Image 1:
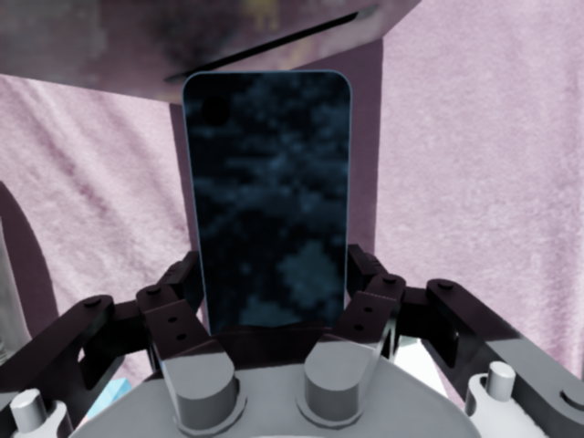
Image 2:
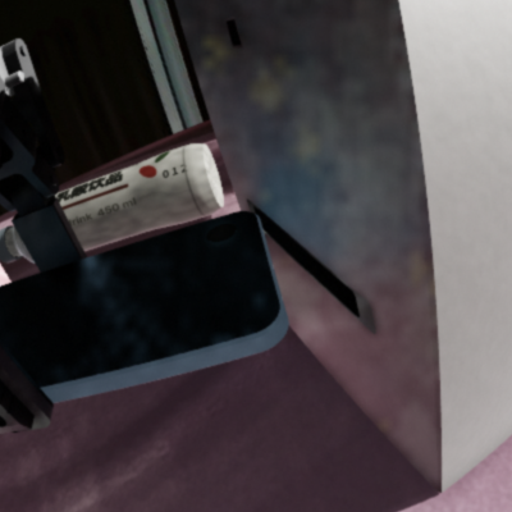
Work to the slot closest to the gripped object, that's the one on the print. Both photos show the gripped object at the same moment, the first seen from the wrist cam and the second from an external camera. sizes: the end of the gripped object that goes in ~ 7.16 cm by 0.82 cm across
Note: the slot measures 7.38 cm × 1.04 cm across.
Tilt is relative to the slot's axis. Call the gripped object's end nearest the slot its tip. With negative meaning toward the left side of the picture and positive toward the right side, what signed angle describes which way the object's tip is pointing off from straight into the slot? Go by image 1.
+16°
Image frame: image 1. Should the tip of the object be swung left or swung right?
It should be swung left.
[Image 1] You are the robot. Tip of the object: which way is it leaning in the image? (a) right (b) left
a
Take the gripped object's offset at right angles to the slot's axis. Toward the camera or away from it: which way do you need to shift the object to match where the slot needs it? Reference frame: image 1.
Toward
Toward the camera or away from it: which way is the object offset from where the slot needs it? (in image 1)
Away
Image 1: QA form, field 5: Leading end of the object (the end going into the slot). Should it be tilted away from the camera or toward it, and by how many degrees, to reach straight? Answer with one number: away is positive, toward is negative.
-2°
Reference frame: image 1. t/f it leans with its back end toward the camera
true
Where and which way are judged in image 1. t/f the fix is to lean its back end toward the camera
false
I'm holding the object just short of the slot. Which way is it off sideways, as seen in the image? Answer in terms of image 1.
Left.
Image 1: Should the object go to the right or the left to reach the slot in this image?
The right
